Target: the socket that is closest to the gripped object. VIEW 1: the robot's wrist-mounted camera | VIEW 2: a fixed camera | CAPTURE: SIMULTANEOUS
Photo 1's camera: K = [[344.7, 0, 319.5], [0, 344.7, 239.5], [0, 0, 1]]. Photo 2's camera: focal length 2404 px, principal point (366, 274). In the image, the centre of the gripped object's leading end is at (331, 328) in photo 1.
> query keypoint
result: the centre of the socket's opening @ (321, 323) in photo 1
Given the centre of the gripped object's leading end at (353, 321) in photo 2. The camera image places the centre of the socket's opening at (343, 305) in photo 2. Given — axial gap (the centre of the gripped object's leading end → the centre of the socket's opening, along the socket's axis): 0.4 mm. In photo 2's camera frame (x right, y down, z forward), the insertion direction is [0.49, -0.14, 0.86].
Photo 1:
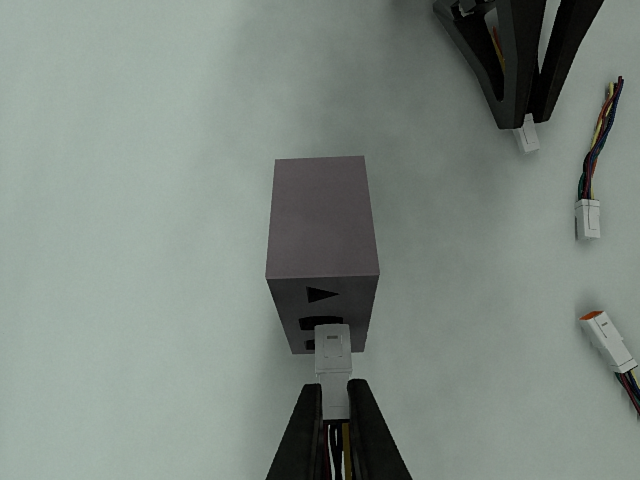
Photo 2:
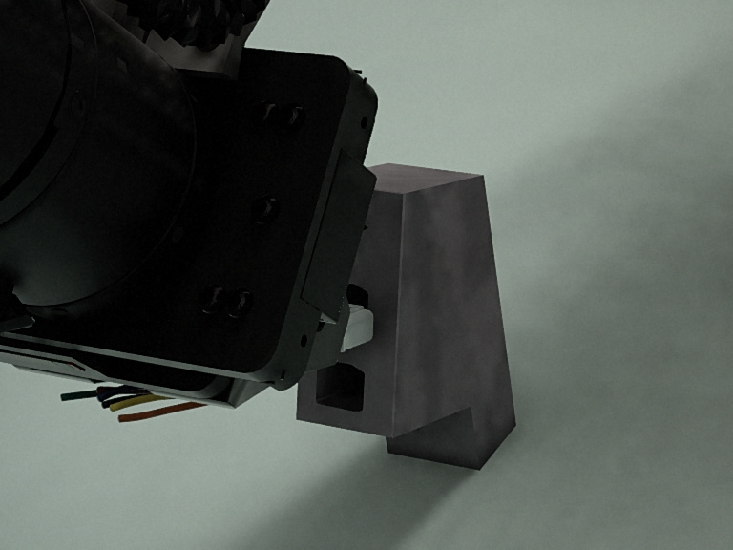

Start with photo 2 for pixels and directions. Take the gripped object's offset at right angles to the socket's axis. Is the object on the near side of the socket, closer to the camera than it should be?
Yes
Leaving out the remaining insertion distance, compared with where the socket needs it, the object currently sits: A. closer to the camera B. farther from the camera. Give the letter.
A
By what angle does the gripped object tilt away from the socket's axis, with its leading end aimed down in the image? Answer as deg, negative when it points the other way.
-1
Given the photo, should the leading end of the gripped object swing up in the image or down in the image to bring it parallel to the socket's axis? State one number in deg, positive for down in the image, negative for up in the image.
1
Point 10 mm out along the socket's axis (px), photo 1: (321, 356)
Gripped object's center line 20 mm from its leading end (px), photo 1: (335, 396)
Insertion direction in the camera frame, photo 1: [-0.02, -0.82, 0.57]
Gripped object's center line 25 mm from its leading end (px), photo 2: (301, 340)
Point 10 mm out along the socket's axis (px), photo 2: (322, 312)
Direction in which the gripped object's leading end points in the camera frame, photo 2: [0.49, -0.16, 0.86]
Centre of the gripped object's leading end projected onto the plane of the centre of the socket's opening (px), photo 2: (354, 321)
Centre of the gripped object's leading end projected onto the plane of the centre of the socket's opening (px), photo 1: (331, 327)
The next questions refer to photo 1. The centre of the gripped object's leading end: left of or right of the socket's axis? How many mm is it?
3.3 mm right
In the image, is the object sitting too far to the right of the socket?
Yes
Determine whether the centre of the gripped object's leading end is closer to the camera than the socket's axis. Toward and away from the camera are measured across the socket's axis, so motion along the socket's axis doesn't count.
No
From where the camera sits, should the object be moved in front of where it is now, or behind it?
in front
